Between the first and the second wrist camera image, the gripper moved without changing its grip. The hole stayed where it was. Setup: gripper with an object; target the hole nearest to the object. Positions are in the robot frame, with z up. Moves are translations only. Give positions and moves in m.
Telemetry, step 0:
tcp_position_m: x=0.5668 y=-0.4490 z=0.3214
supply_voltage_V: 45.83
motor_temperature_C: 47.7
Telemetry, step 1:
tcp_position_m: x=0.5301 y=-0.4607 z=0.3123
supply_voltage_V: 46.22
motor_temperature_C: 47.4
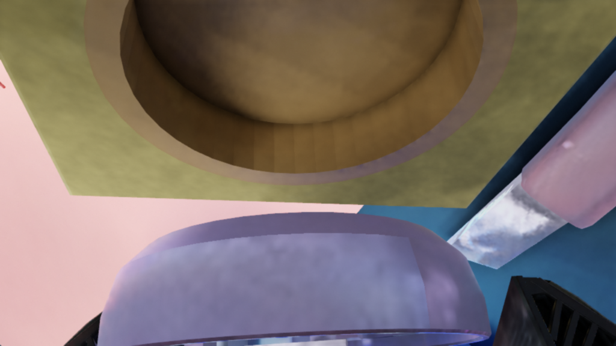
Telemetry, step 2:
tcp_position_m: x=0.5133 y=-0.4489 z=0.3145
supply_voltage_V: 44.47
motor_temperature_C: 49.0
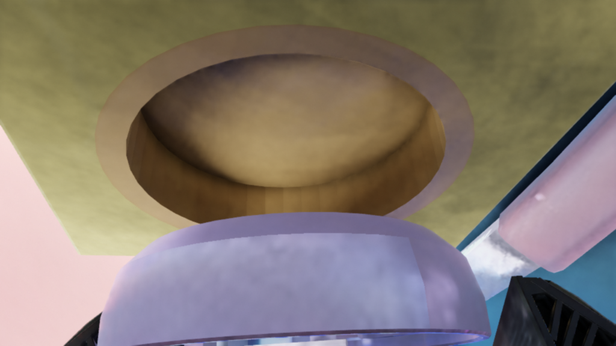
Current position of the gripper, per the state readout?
x=0.5133 y=-0.4489 z=0.3145
